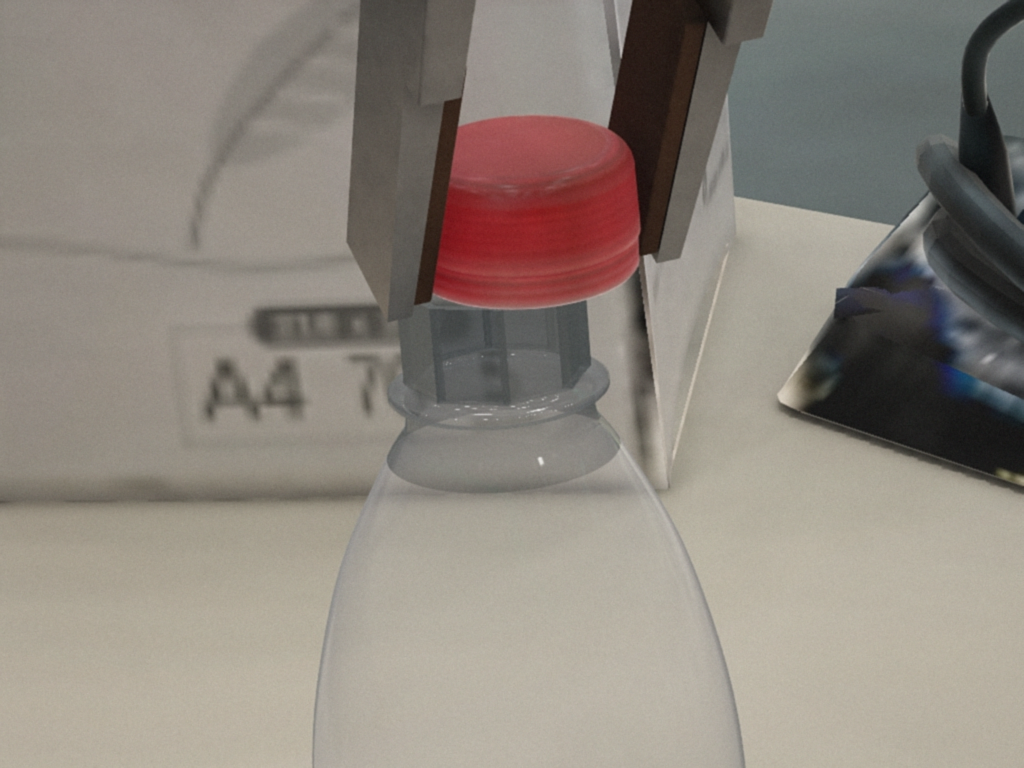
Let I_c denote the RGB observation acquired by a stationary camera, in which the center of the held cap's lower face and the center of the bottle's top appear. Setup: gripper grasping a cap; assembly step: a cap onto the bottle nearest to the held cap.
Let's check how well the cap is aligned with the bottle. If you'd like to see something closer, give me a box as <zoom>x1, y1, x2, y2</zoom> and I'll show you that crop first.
<zoom>260, 10, 690, 440</zoom>
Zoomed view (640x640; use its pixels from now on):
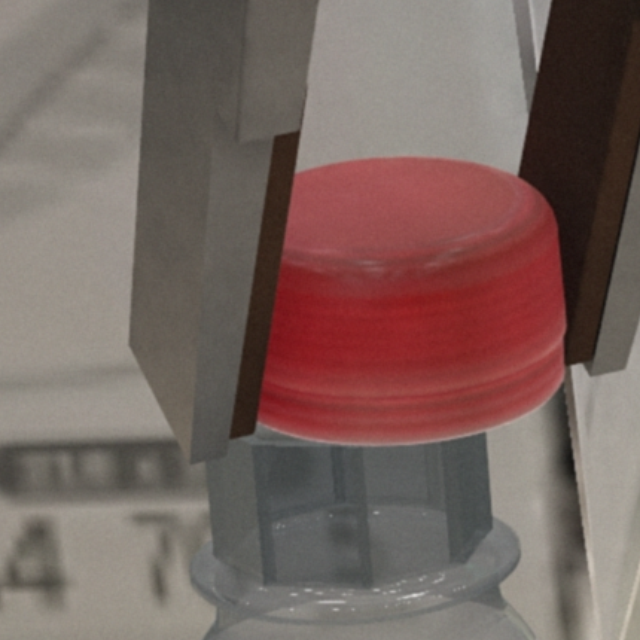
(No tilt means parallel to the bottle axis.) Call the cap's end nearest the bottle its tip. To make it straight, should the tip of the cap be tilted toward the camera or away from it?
The tip should be tilted 3.9° toward the camera.
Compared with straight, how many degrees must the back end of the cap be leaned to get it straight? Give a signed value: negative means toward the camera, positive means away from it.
+3.9°
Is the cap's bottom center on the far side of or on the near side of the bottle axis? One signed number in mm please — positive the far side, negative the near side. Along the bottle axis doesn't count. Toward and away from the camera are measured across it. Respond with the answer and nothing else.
-4
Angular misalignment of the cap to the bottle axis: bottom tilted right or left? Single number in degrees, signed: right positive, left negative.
-1.0
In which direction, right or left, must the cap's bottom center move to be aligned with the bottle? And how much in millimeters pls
5 mm left
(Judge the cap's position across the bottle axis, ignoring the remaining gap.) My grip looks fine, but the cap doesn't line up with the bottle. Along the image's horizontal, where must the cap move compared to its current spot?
To the left of it.
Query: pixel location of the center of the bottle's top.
(342, 404)
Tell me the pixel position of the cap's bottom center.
(397, 383)
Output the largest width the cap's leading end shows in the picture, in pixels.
334
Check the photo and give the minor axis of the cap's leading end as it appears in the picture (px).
124
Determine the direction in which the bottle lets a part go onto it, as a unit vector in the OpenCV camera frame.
[0.08, 0.94, 0.33]
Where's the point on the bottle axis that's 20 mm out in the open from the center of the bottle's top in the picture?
(326, 203)
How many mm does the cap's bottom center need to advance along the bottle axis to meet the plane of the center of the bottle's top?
3 mm
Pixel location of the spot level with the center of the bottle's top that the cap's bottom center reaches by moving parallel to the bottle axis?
(400, 412)
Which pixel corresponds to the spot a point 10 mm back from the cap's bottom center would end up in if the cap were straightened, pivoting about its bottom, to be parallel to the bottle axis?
(389, 282)
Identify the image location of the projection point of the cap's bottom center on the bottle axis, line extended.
(340, 375)
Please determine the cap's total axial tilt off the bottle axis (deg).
4.0
